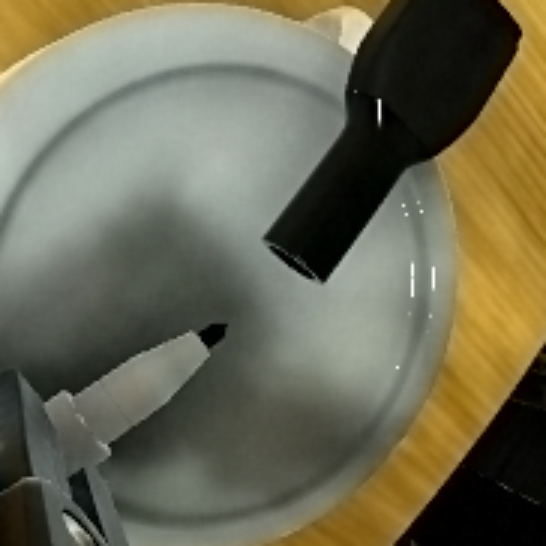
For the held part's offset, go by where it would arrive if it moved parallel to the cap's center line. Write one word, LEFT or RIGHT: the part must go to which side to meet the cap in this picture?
RIGHT
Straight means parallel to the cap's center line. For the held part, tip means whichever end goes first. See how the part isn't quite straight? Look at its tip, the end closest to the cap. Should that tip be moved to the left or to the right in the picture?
Left
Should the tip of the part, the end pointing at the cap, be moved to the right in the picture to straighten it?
No
